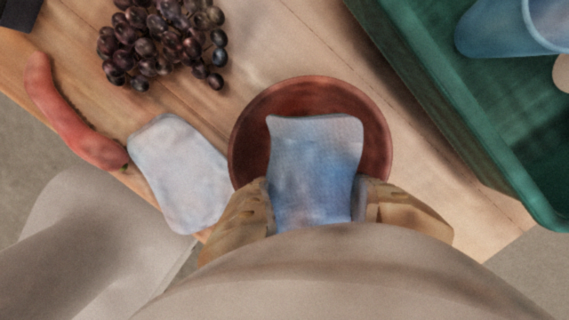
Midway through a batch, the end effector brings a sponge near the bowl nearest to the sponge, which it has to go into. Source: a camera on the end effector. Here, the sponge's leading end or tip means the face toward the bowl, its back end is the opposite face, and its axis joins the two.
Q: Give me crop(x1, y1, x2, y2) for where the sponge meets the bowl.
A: crop(90, 0, 370, 280)
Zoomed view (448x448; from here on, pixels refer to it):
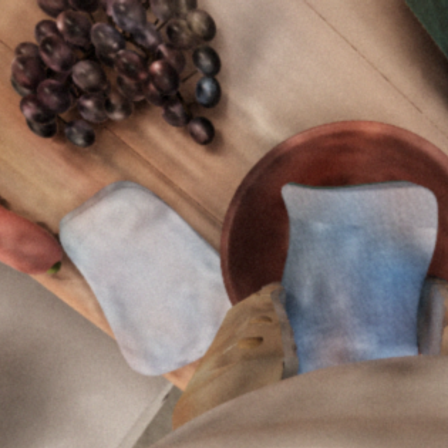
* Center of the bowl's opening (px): (347, 260)
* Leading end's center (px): (351, 290)
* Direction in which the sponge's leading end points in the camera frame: [0.09, -0.29, 0.95]
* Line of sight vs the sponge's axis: 23 deg

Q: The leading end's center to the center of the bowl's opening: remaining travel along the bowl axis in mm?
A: Can't tell exactly from nearly end-on: roughly 4 to 24 mm. A side view would help.
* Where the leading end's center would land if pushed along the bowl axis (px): (350, 284)

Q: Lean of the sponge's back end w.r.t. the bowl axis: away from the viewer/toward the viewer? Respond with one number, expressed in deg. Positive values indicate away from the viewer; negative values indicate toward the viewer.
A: 3

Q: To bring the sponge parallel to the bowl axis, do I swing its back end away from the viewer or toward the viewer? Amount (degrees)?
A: 3 deg toward

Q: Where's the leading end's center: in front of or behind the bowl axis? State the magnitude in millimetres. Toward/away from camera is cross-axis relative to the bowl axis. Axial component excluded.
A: 14.9 mm behind

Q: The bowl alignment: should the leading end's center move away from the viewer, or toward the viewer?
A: Toward
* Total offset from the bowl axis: 14.9 mm
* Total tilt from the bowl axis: 3 deg
